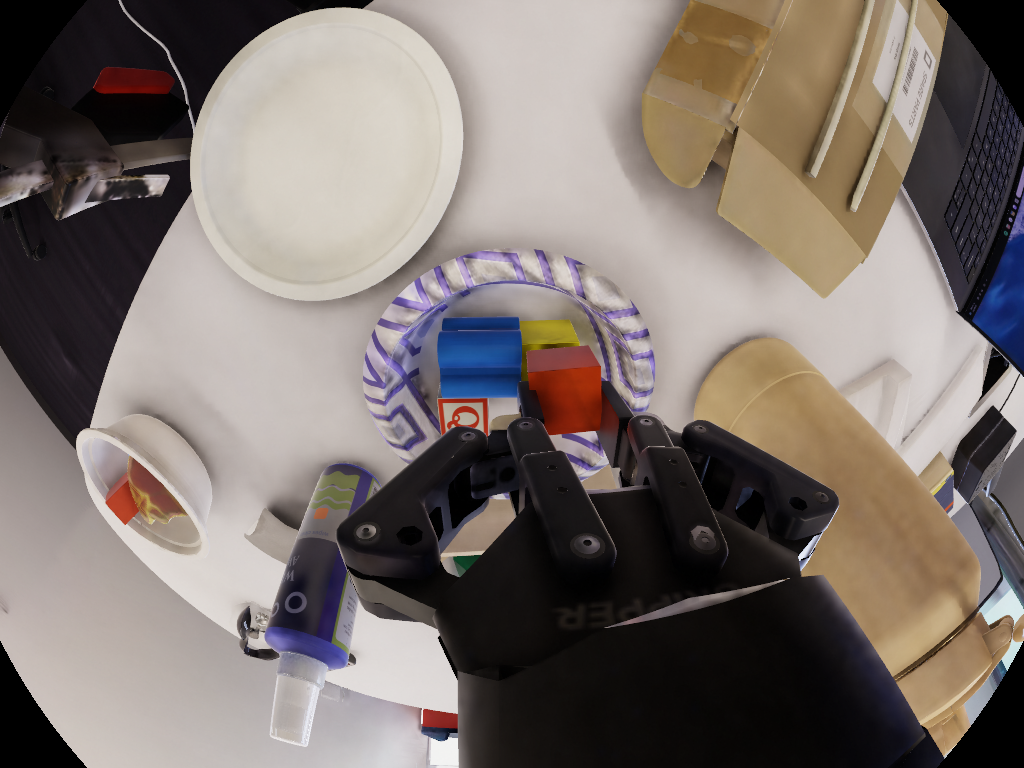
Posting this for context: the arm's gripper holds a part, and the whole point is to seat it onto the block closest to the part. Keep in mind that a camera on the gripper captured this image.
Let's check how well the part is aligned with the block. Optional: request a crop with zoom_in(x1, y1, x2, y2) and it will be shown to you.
zoom_in(480, 310, 620, 450)
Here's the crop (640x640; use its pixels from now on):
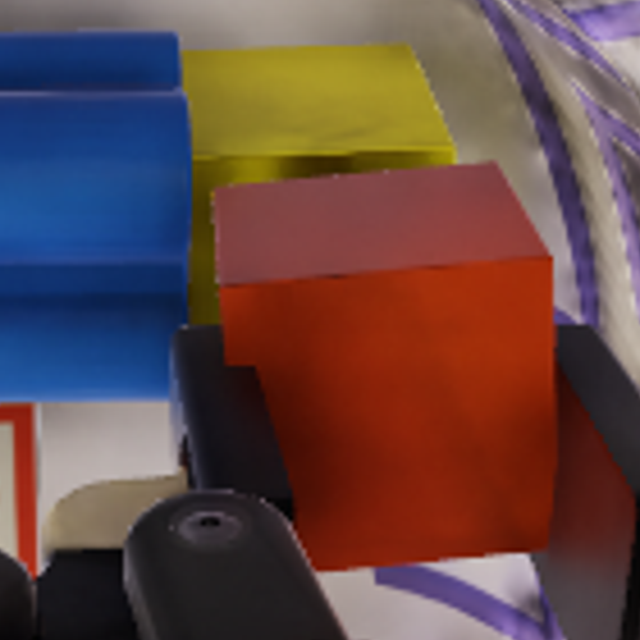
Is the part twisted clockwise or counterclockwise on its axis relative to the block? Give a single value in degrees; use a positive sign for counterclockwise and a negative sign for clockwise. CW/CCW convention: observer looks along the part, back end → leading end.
4
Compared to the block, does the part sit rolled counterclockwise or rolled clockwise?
counterclockwise
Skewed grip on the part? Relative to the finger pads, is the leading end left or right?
right
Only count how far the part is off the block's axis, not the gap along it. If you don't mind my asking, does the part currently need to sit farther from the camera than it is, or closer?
farther
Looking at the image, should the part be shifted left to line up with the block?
Yes
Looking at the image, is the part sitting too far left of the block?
No
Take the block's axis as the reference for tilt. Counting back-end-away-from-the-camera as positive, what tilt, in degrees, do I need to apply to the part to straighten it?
10 degrees
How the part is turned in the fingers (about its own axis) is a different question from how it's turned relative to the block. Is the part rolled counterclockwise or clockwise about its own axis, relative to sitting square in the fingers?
counterclockwise
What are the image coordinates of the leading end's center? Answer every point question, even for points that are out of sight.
(365, 306)
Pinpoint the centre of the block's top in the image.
(319, 272)
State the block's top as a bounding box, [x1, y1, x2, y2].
[183, 147, 459, 390]
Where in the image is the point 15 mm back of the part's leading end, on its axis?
(380, 363)
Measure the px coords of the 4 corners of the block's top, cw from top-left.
(183, 157), (459, 147), (443, 378), (187, 390)
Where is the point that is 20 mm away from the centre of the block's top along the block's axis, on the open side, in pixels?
(344, 373)
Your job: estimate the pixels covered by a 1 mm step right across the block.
9.2
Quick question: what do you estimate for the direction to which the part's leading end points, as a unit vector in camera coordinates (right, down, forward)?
[0.02, -0.38, 0.93]
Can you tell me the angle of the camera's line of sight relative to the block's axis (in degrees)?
31
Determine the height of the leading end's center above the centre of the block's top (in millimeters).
11.6
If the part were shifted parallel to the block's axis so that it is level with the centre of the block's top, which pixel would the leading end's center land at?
(349, 251)
